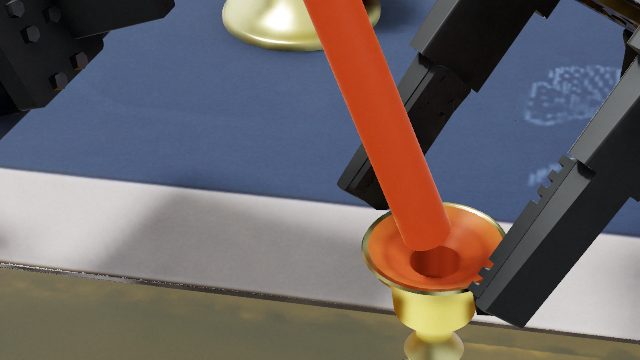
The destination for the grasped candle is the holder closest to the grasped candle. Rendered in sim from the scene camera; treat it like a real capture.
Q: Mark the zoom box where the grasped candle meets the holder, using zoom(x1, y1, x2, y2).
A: zoom(300, 70, 580, 350)
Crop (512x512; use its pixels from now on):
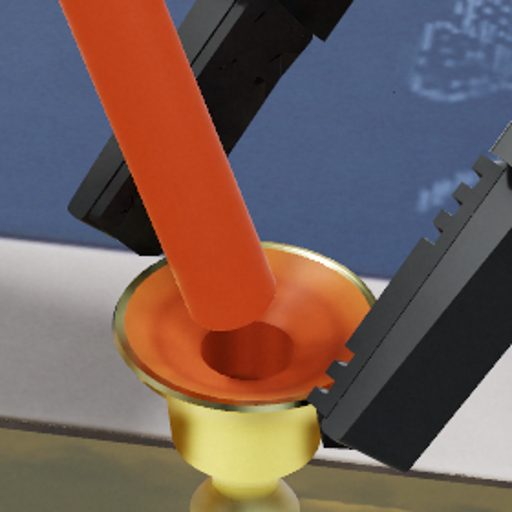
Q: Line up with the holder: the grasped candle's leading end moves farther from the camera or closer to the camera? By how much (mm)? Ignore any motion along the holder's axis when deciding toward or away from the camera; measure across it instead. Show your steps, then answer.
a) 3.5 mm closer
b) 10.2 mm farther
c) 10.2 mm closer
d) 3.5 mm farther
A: Bottom at (235, 304), holder at (248, 319)
Gap along the axis ≈ 5.0 mm
Pushed straight in, it lands at (235, 335)
Its miss has a component of 16.9 px closer to the camera
Scale that way ≈ 4.84 px/mm
Offset = 16.9 / 4.84 = 3.5 mm
=> d
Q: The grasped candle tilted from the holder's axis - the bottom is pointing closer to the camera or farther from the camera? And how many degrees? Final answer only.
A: 2° closer
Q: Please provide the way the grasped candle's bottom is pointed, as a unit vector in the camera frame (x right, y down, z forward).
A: [0.36, 0.79, 0.49]
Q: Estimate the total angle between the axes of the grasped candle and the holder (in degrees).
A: 19
